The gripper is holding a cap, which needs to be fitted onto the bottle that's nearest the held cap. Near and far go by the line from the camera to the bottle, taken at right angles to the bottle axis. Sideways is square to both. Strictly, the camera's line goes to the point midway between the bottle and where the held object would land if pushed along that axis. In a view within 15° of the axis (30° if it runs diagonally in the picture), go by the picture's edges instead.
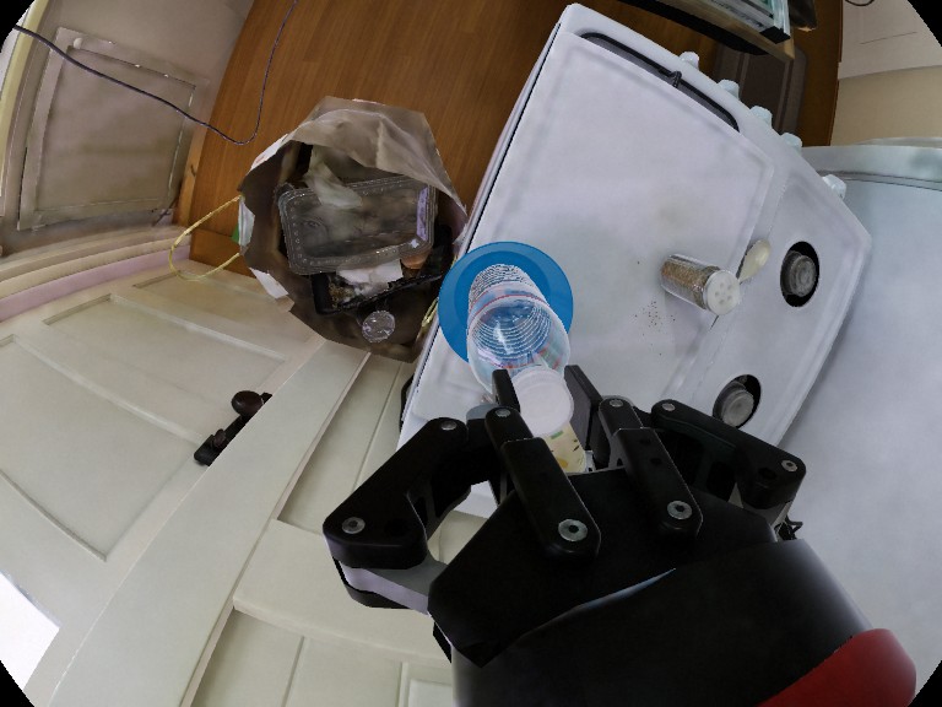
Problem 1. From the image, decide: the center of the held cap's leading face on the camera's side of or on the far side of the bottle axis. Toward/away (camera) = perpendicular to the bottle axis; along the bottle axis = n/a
camera's side
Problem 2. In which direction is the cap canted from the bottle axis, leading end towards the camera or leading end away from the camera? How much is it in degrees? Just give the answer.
0°
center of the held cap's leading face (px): [536, 395]
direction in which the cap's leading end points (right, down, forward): [-0.04, -0.36, 0.93]
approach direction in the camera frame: [-0.01, -0.37, 0.93]
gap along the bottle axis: 20.5 mm
